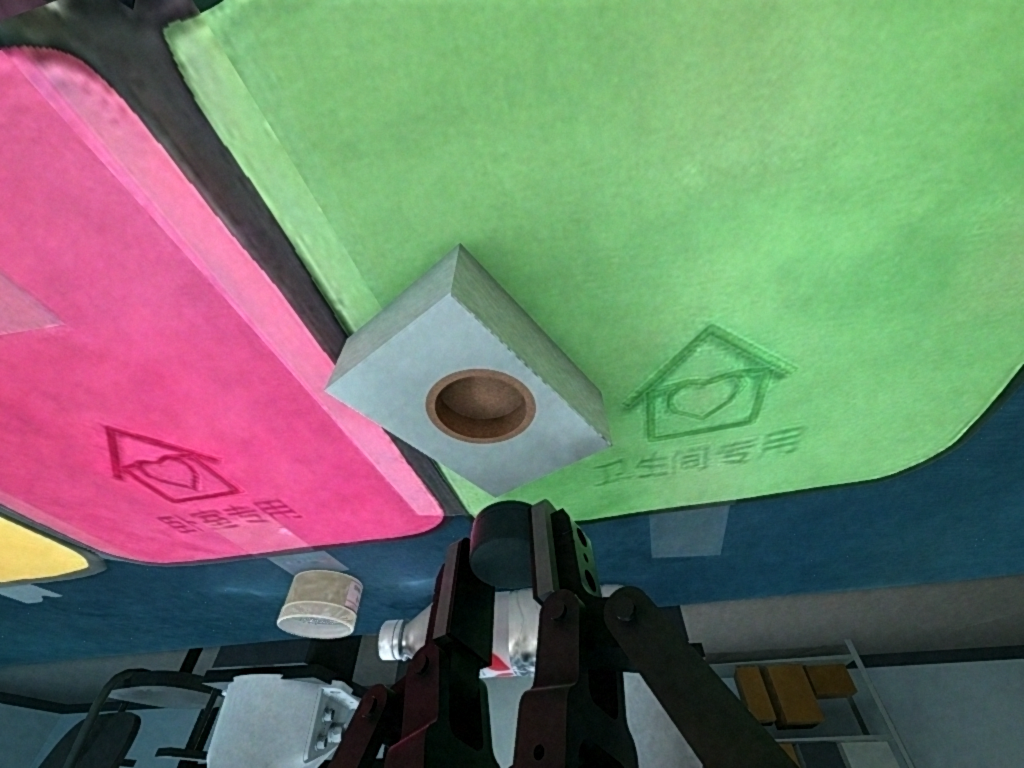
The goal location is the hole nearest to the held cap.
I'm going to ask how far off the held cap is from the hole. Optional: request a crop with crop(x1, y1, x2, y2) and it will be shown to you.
crop(360, 350, 690, 680)
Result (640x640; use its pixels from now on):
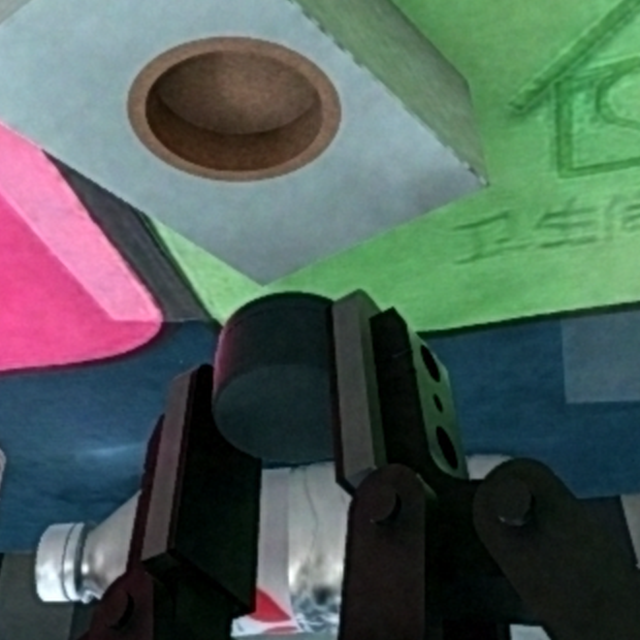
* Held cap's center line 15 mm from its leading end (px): [292, 406]
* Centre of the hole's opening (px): [234, 115]
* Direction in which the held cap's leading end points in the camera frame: [0.01, -0.51, 0.86]
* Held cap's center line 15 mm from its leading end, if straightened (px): [293, 417]
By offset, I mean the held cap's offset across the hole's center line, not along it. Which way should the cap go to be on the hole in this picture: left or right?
left
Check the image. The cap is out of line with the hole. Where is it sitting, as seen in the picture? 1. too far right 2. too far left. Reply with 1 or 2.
1
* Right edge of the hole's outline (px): [323, 118]
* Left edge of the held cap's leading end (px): [219, 338]
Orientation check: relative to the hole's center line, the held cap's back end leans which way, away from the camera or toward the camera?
Toward
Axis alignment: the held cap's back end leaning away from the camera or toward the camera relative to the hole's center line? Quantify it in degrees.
Toward, 14°
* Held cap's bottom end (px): [293, 341]
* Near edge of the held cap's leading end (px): [296, 288]
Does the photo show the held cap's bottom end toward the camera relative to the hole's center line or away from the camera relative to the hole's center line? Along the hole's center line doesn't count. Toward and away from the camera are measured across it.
Away
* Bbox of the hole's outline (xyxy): [145, 50, 323, 171]
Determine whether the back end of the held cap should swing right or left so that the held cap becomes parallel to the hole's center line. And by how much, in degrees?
Right, 1°
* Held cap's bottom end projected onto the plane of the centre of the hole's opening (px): [292, 215]
